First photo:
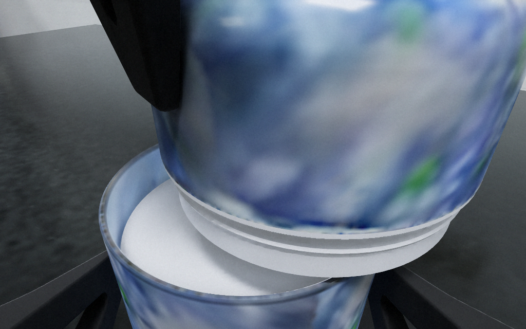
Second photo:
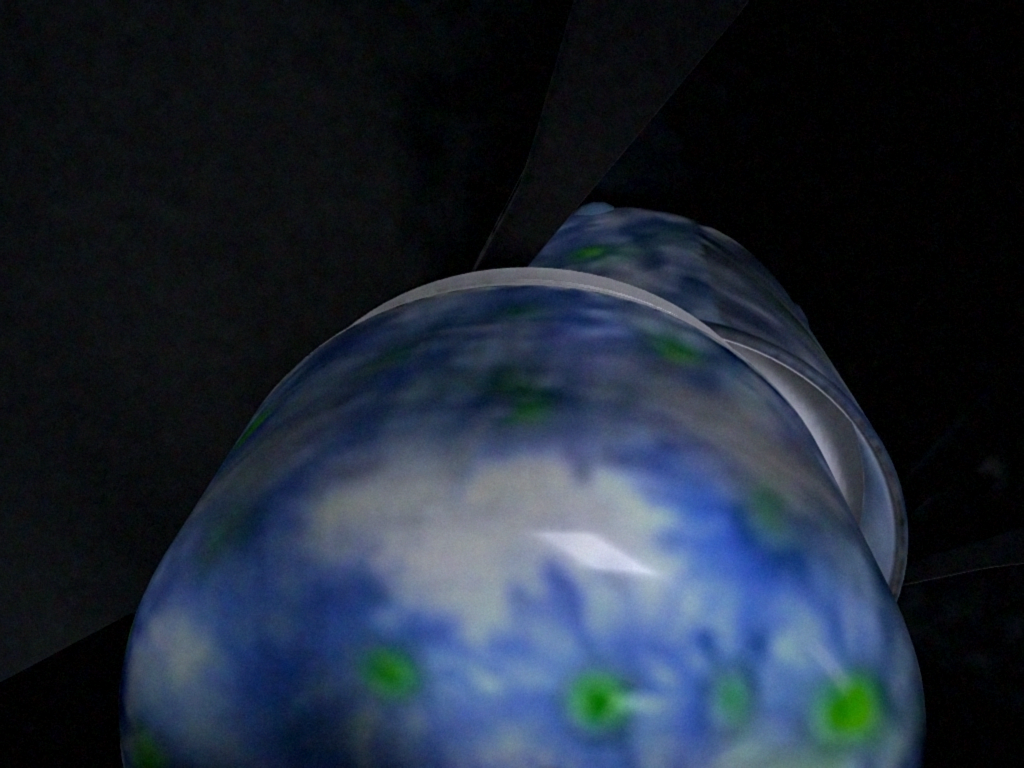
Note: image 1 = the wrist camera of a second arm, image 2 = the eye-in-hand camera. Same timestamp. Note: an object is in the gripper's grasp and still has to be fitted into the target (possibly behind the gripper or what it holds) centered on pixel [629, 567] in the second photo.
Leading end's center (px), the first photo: (309, 175)
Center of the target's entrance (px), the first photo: (247, 182)
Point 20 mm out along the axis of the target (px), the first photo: (247, 125)
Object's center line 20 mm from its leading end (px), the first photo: (314, 117)
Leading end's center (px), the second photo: (529, 514)
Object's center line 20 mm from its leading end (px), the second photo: (524, 596)
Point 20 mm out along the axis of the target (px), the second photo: (635, 651)
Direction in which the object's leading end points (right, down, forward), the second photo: [0.05, -0.44, 0.90]
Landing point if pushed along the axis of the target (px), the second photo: (530, 506)
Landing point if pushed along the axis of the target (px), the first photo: (308, 181)
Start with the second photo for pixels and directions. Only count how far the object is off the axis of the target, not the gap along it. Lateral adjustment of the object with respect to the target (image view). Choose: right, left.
Right
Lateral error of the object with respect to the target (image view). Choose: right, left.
Left
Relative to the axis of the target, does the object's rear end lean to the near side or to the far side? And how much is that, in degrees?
1° to the far side
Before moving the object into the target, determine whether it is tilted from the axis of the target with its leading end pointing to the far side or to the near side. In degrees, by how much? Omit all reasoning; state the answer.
1° to the near side
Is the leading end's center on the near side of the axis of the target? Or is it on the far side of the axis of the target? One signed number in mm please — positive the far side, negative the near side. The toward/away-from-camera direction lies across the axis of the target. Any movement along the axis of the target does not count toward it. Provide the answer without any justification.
-11.6
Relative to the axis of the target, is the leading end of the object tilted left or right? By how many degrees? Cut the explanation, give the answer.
1° left
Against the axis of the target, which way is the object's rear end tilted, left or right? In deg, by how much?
1° right
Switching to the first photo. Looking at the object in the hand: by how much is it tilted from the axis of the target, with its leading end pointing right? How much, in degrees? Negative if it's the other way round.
1
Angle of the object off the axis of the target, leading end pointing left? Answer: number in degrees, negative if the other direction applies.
-1
